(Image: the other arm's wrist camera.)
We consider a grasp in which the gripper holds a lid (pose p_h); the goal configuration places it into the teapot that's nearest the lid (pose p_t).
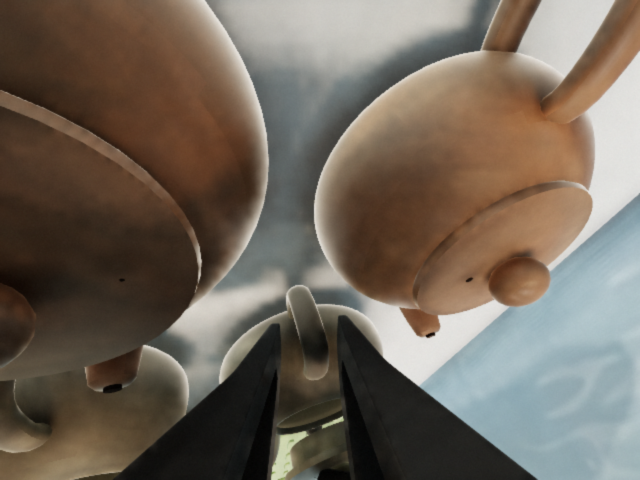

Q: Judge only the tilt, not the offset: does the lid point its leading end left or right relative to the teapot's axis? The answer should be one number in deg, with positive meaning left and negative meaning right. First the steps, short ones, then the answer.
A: Leading end at (329, 435)
10 mm back along its center line: (337, 462)
If it were straight, that would be at (336, 462)
The difference has a component of 0.3 px right
At about 2.43 px/mm, that's 0.3 / 2.43 = 0.1 mm
Its back end leans asin(0.1 / 10) = 1° that way, so its leading end points left
=> 1

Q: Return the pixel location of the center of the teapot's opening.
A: (318, 415)

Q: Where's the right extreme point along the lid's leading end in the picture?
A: (367, 420)

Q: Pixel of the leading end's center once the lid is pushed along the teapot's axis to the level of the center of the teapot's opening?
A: (322, 413)
